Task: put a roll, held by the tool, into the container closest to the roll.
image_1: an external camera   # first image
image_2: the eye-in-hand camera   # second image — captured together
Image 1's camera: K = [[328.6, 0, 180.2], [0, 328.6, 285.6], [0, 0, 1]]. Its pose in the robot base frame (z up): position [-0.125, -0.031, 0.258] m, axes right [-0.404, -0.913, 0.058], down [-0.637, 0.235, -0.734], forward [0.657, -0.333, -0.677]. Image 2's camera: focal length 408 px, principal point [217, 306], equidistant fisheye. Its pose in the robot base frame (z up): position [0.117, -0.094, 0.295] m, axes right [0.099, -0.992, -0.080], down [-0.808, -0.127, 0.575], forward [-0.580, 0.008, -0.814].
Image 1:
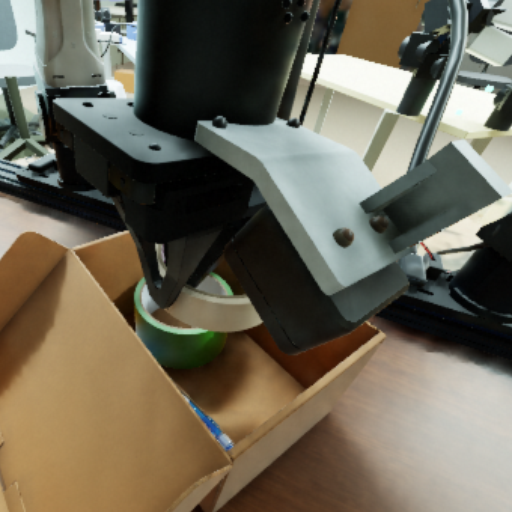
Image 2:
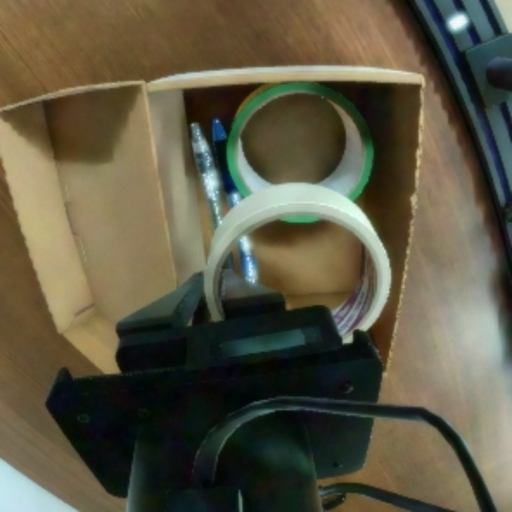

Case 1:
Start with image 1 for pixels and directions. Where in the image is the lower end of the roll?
[214, 280]
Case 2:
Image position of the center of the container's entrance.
[211, 288]
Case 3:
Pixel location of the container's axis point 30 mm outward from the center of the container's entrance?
[216, 255]
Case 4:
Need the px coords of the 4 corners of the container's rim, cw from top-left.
[73, 251], [203, 209], [378, 334], [226, 454]
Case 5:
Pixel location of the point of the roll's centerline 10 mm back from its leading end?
[217, 269]
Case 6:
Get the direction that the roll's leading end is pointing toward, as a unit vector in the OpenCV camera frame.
[-0.08, 0.72, 0.69]
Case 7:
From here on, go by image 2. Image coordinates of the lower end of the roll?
[294, 264]
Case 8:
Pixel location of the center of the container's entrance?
[292, 253]
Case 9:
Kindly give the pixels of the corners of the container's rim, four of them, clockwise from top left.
[145, 93], [420, 83], [385, 370], [195, 376]
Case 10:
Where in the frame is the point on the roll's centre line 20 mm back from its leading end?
[297, 285]
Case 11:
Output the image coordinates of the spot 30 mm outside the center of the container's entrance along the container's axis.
[296, 282]
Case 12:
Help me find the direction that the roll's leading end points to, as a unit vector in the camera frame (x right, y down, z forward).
[0.07, -0.60, 0.80]
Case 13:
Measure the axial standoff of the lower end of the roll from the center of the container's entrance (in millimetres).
8.9 mm
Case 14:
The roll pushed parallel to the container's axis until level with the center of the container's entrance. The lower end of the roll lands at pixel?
[293, 256]
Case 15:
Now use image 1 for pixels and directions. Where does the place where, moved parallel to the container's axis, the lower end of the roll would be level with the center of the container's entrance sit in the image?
[213, 290]
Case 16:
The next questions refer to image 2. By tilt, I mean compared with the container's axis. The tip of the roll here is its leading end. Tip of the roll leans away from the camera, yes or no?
No
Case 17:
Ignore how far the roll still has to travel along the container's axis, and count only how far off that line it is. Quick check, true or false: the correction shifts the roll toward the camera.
True
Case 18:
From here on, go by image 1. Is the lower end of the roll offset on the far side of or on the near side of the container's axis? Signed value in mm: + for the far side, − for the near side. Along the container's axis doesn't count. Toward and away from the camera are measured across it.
-1.0
